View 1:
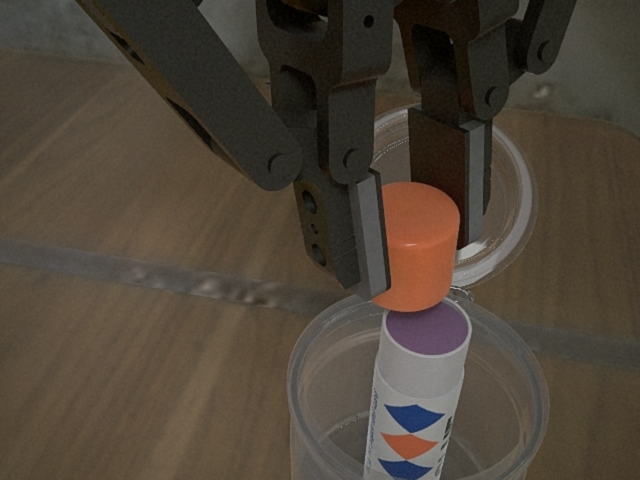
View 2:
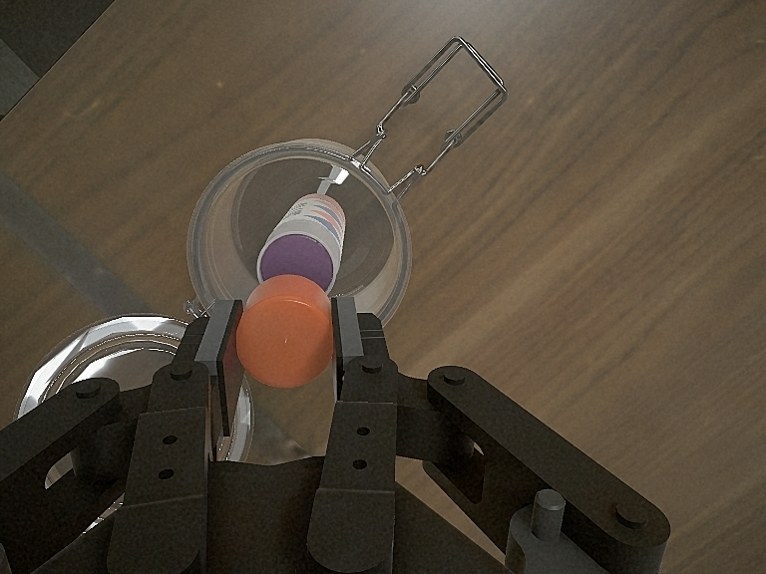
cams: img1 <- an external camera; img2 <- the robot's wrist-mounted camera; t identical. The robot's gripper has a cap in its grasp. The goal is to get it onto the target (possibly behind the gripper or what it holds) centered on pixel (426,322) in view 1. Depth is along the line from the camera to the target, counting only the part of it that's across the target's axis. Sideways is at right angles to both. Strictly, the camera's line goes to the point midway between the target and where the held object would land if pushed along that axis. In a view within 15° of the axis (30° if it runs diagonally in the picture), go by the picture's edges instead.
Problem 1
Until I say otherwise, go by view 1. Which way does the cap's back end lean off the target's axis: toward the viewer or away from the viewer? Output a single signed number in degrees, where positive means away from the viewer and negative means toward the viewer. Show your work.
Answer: If it were straight, the cap would be seen about 47° from end-on
It's seen about 44° from end-on
Its back end leans 47 - 44 = 3° toward the viewer, so its leading end points away from the viewer
=> -3
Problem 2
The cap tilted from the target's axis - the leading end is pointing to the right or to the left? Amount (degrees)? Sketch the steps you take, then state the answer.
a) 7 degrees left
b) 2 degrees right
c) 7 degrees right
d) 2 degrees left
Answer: Leading end at [404, 276]
20 mm back along its center line: [407, 224]
If it were straight, that would be at [410, 222]
The difference has a component of 2.7 px to the left
At about 3.75 px/mm, that's 2.7 / 3.75 = 0.7 mm
Its back end leans asin(0.7 / 20) = 2° that way, so its leading end points to the right
=> b
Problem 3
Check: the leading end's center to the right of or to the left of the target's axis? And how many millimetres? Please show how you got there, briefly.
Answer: Leading end at [404, 276], target at [426, 322]
Gap along the axis ≈ 6.3 mm
Pushed straight on, it lands at [401, 291]
Its miss has a component of 29.0 px to the left
Scale that way ≈ 3.52 px/mm
Offset = 29.0 / 3.52 = 8.2 mm
=> left, 8.2 mm
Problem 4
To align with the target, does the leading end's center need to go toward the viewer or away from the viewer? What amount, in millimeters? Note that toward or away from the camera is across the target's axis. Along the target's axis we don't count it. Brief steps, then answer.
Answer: View 1: leading end at [404, 276], target at [426, 322]
View 2: leading end at [289, 317], target at [296, 270]
Let g be the gap along the axis, d the offset away from view 1's camera, and s the offset to the right in view 1
s ≈ -8.2 mm
In view 1 it looks 12.0 mm out along the axis: 0.69 g + 0.72 d + 0.02 s = 12.0
In view 2 it looks 14.3 mm out along the axis: 0.25 g + 0.89 d - 0.38 s = 14.3
Solving: g = 6.4 mm, d = 10.8 mm
=> toward, 10.8 mm
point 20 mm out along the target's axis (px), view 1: [435, 270]
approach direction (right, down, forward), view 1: [-0.01, 0.76, 0.65]
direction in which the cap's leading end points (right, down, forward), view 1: [0.03, 0.73, 0.68]
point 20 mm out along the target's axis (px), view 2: [289, 286]
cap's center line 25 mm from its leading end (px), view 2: [285, 343]
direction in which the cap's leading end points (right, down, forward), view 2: [-0.10, -0.24, 0.96]
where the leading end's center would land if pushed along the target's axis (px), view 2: [291, 311]
